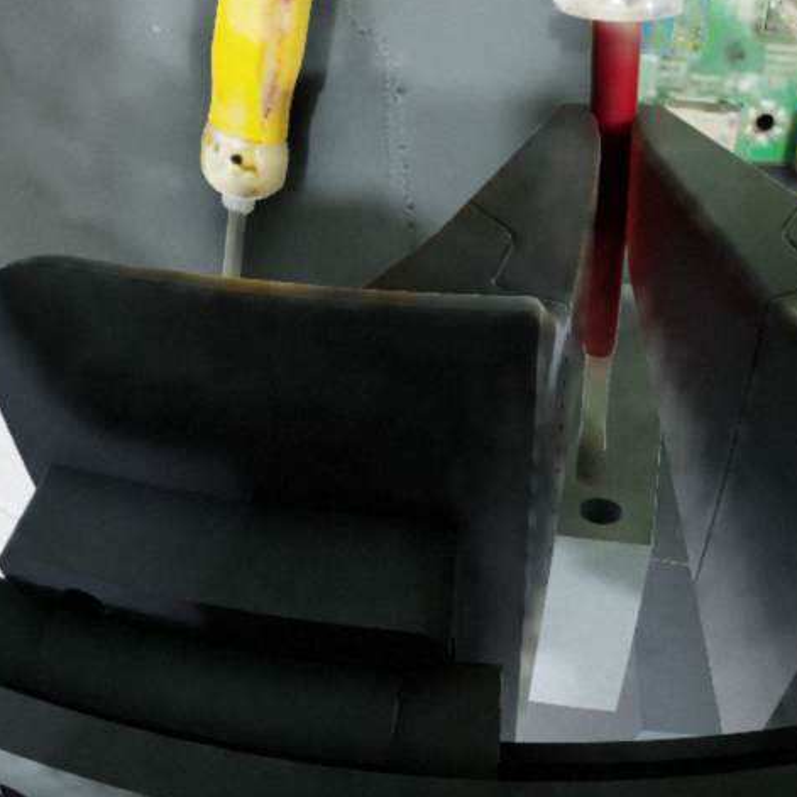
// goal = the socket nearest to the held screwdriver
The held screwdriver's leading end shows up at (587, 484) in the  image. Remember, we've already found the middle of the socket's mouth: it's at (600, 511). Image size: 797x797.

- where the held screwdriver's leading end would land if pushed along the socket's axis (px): (586, 493)
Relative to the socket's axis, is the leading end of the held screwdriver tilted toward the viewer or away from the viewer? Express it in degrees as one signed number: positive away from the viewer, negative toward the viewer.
-5
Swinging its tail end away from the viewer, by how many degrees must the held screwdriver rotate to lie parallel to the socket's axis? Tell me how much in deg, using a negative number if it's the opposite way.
-5
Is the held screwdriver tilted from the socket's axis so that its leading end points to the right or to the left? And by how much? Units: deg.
right, 1 degree
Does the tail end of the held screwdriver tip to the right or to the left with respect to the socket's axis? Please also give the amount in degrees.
left, 1 degree
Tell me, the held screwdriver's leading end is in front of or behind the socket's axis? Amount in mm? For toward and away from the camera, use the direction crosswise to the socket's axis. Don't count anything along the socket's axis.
behind, 3.3 mm
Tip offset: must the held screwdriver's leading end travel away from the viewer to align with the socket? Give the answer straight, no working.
no
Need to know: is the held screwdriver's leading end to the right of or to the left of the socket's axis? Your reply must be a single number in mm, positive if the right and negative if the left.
-2.2
